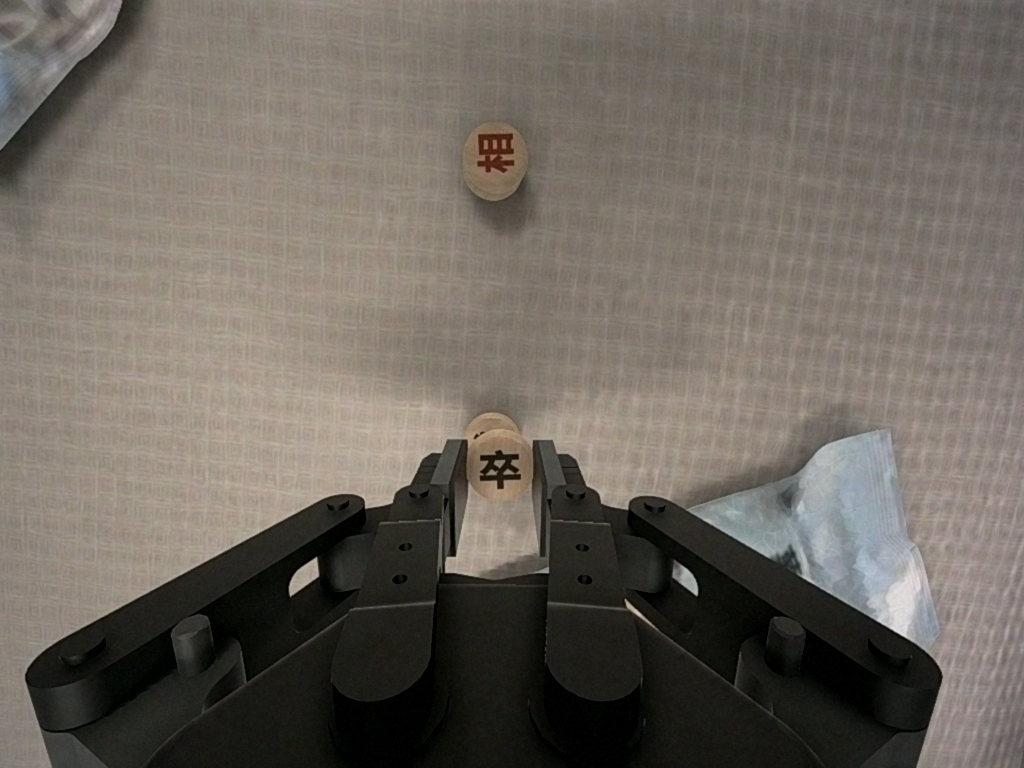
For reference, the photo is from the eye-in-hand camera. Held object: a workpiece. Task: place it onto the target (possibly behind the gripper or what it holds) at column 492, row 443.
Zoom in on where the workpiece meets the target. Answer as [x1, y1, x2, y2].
[440, 370, 570, 500]
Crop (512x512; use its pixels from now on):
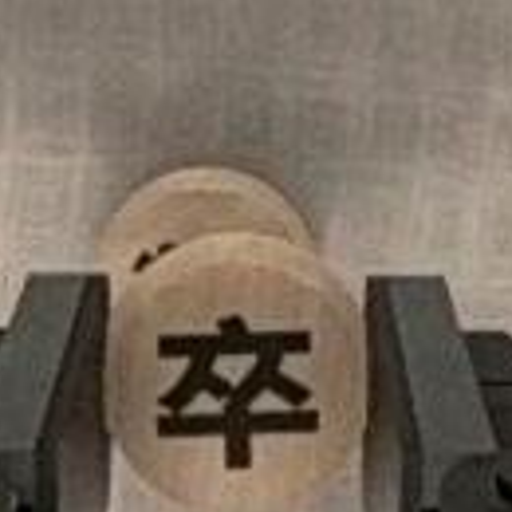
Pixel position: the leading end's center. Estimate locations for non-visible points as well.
(238, 353)
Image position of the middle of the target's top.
(205, 290)
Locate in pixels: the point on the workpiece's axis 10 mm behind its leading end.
(236, 390)
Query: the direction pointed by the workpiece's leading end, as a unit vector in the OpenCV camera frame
[-0.01, -0.15, 0.99]
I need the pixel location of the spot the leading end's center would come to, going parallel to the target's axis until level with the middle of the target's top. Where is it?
(236, 269)
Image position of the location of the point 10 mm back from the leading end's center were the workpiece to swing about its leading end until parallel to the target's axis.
(238, 388)
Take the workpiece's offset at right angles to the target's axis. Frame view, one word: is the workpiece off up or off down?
up
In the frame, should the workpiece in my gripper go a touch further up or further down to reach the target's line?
down
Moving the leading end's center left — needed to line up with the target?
yes
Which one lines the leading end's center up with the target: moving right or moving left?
left
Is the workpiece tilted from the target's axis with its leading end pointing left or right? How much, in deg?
right, 1°
